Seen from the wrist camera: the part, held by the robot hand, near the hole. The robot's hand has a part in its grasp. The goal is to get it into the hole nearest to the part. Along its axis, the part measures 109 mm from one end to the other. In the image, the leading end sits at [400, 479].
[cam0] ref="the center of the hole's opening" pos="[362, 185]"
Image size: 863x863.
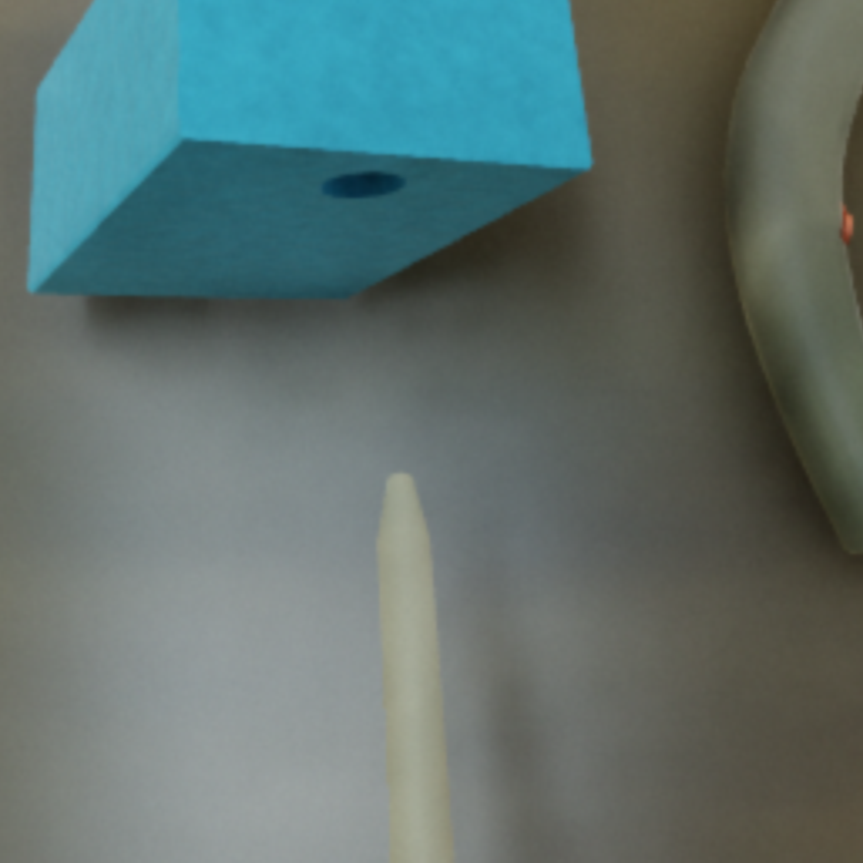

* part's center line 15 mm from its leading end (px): [409, 646]
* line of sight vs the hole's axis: 73.6°
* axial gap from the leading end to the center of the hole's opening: 29.4 mm
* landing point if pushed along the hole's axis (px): [377, 173]
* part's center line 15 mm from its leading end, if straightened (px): [413, 661]
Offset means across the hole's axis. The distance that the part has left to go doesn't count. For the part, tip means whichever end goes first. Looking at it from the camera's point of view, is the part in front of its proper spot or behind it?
front
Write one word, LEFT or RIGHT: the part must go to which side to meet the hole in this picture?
LEFT
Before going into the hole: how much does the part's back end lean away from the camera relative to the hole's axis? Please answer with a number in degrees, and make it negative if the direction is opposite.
-25.6
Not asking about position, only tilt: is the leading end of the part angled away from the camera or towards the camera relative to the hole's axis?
away
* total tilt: 25.6°
